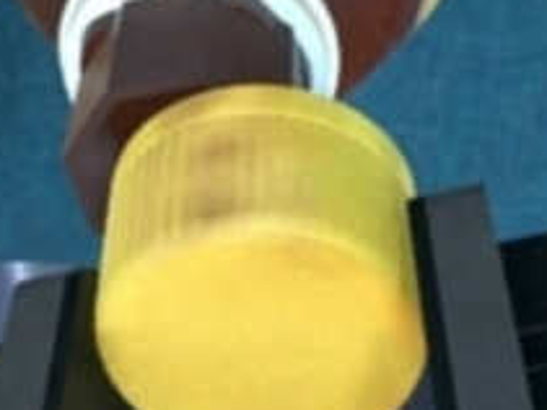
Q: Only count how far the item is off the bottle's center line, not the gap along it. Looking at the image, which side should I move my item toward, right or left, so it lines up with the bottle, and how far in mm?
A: Left, 7.1 mm
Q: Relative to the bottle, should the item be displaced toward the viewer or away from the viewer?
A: Toward the viewer
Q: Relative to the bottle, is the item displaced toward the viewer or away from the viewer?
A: Away from the viewer
